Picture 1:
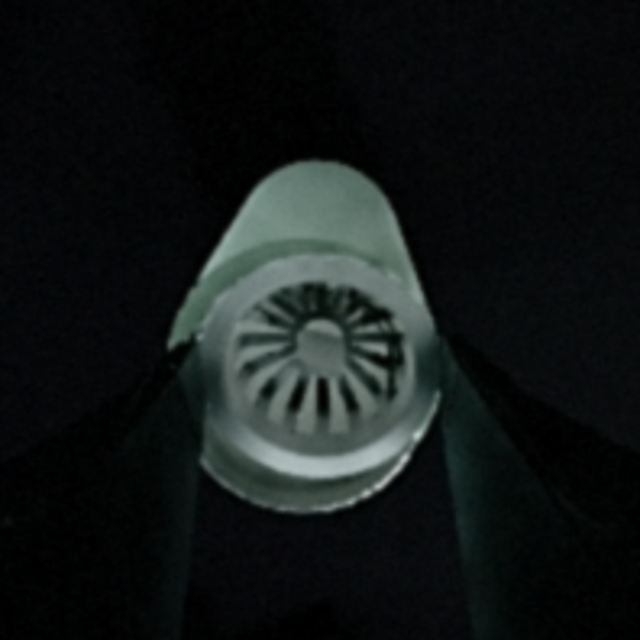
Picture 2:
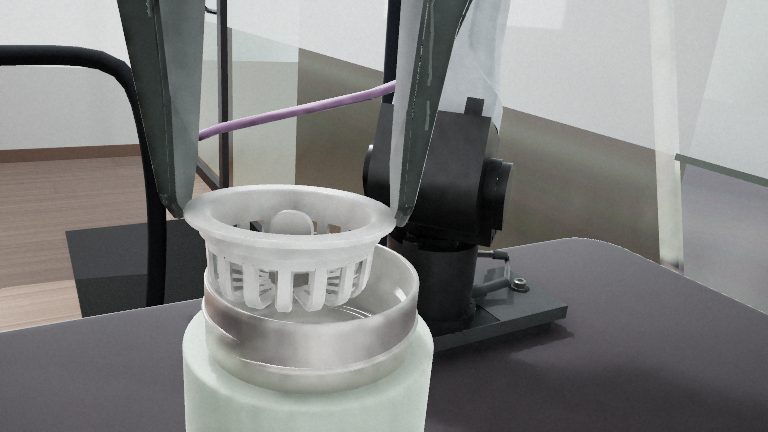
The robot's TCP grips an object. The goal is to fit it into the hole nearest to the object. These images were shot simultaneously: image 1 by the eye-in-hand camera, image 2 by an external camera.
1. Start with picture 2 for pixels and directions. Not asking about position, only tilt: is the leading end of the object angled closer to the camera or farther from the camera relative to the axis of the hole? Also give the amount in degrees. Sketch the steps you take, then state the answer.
Leading end at (289, 286)
10 mm back along its center line: (291, 241)
If it were straight, that would be at (290, 242)
The difference has a component of 1.3 px farther from the camera
At about 1.88 px/mm, that's 1.3 / 1.88 = 0.7 mm
Its tail end leans asin(0.7 / 10) = 4° that way, so its leading end points closer to the camera
Final answer: Closer, 4°
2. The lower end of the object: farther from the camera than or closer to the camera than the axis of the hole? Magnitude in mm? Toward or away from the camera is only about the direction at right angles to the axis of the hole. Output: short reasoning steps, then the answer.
Picture 2: leading end at (289, 286), hole at (314, 271)
Picture 1: leading end at (321, 336), hole at (300, 404)
Let g be the gap along the axis, d the offset away from picture 2's camera, and s the offset to the right in picture 2
s ≈ -5.3 mm
In picture 2 it looks -3.4 mm out along the axis: 0.9 g + 0.43 d + 0.01 s = -3.4
In picture 1 it looks -13.3 mm out along the axis: 0.38 g + 0.91 d + 0.15 s = -13.3
Solving: g = 3.6 mm, d = -15.2 mm
Final answer: Closer, 15.2 mm
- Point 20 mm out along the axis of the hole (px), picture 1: (296, 446)
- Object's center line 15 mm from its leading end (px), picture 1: (319, 368)
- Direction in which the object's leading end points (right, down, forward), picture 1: [-0.03, -0.31, 0.95]
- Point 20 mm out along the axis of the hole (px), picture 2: (317, 190)
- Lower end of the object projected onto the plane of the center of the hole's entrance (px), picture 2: (289, 301)
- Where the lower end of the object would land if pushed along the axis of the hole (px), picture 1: (321, 330)
